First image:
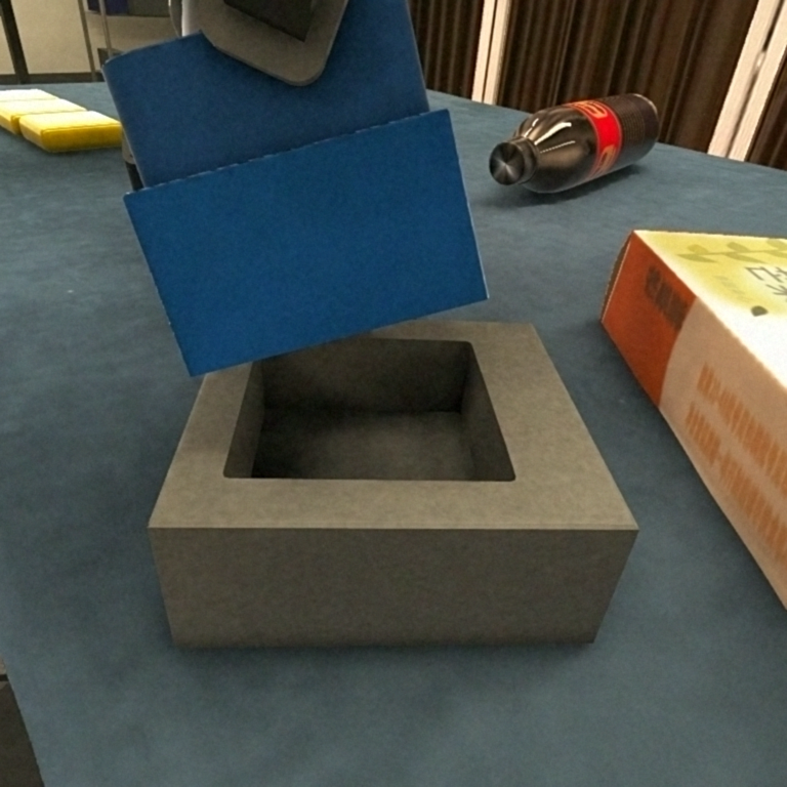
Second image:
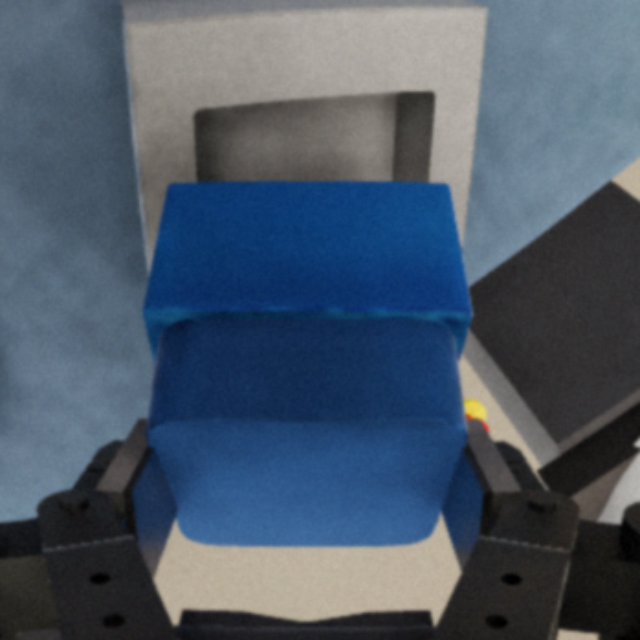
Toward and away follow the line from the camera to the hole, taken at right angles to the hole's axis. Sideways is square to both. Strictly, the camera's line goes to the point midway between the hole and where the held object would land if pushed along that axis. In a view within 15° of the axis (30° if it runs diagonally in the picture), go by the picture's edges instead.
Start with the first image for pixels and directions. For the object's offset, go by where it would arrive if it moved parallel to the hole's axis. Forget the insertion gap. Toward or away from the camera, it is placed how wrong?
Too far away from the camera
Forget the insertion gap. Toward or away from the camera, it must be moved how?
Toward the camera
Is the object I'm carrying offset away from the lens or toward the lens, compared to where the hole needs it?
It's offset away from the lens.
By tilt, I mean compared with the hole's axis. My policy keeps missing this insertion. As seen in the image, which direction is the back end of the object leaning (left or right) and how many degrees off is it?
Left, 17.1 degrees
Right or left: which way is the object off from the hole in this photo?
It's off to the left.
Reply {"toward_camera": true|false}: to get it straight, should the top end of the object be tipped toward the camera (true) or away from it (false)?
{"toward_camera": true}
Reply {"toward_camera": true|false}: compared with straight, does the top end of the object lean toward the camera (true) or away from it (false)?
{"toward_camera": false}
